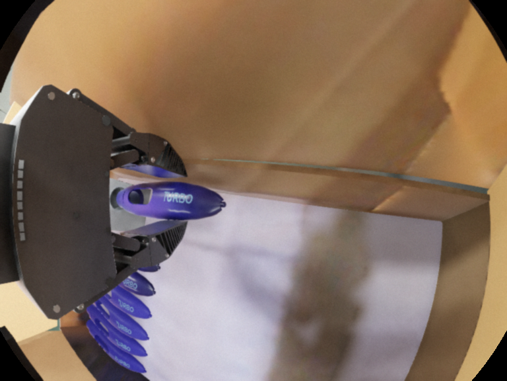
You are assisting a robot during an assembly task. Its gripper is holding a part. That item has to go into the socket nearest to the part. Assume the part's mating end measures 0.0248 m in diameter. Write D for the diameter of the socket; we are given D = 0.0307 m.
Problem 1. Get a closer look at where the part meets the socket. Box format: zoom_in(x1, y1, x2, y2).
zoom_in(80, 150, 180, 250)
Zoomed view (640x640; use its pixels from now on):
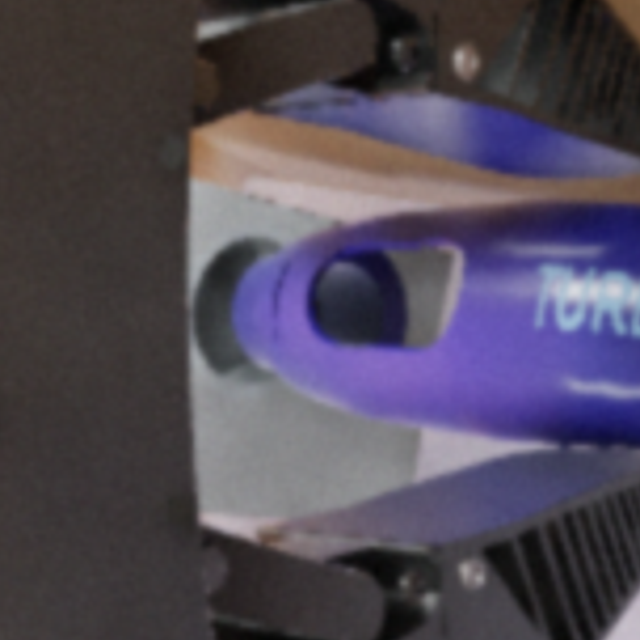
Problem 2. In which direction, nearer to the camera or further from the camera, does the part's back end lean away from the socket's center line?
Nearer
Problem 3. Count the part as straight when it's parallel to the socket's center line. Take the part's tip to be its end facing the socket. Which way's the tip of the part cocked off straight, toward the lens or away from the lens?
Away
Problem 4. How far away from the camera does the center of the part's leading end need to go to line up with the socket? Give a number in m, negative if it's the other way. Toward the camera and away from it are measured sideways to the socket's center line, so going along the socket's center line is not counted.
-0.005
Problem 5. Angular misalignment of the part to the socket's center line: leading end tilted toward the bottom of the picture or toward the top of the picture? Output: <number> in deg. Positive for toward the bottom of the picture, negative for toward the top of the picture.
5.3
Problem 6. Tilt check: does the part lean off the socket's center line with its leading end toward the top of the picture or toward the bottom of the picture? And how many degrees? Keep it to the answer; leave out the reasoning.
5.3° down
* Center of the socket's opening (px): [252, 311]
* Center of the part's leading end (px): [279, 312]
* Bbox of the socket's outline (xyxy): [191, 236, 310, 385]
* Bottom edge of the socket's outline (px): [237, 384]
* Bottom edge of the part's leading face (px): [269, 370]
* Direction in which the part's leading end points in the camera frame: [-0.90, 0.01, 0.43]
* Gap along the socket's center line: 0.002 m
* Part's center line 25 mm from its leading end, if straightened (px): [342, 329]
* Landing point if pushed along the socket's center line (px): [274, 311]
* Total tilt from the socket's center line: 8.0°
